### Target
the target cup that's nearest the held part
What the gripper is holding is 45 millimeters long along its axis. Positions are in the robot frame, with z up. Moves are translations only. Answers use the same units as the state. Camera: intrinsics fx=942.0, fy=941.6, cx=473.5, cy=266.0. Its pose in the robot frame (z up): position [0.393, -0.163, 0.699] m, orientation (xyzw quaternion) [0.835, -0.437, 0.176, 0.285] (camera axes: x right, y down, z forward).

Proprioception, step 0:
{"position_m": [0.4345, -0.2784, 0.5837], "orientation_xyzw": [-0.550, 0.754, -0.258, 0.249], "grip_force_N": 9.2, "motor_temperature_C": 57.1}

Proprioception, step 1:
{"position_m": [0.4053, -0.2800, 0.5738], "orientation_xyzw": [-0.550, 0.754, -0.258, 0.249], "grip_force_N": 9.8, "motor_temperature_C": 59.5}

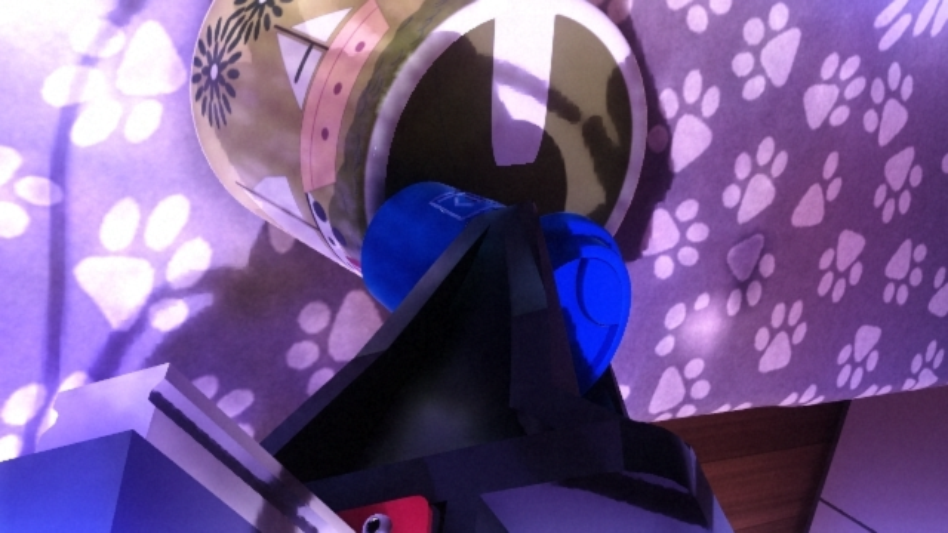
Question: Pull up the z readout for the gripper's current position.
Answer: 0.5738 m
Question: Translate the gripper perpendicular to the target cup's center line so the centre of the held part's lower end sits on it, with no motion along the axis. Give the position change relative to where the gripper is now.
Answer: [0.0274, -0.0145, 0.0000]
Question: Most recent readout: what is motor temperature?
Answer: 59.5 C
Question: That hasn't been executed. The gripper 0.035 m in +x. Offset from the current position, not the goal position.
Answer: [0.0350, 0.0000, 0.0000]
